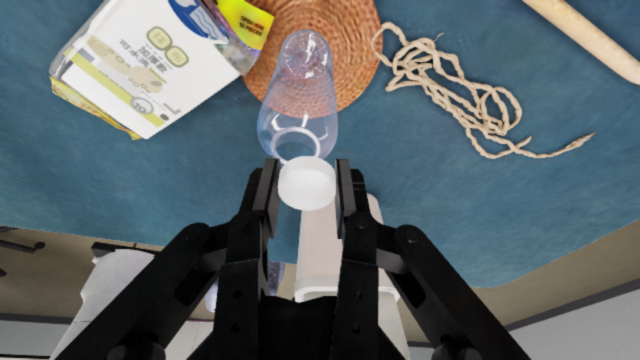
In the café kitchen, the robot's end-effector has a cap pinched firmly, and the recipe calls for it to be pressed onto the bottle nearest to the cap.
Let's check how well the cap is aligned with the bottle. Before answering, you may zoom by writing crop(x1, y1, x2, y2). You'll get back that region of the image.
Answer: crop(240, 70, 380, 210)
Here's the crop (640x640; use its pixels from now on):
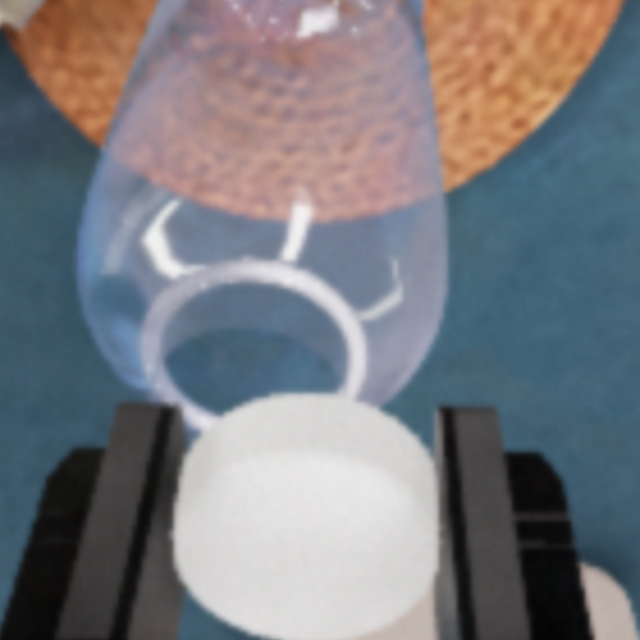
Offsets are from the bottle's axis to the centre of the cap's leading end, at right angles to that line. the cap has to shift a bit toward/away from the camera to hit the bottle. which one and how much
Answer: toward, 2 mm
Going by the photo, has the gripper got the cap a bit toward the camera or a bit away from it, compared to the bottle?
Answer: A bit away from the camera, 2 mm.
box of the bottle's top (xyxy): [137, 262, 369, 445]
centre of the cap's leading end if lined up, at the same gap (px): [241, 478]
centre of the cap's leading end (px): [310, 495]
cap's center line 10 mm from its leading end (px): [307, 553]
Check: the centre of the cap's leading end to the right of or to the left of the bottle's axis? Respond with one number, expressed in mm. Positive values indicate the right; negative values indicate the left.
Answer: +8
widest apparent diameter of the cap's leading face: 261 px
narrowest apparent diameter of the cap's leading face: 192 px
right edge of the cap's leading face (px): [438, 505]
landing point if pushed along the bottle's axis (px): [315, 377]
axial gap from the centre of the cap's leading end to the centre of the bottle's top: 23 mm
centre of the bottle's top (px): [254, 360]
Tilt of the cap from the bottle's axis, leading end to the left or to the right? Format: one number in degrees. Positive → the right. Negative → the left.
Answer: 0
